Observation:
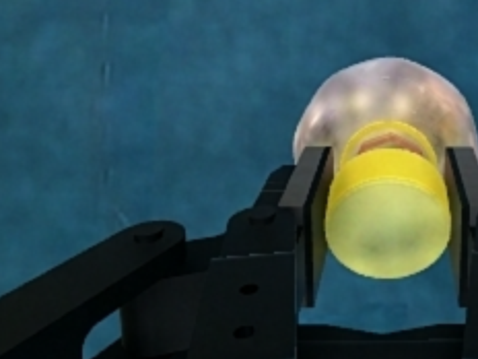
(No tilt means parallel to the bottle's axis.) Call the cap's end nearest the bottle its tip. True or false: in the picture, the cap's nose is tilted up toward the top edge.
True
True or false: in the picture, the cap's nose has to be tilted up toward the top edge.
False
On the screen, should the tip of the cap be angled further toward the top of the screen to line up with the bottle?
No
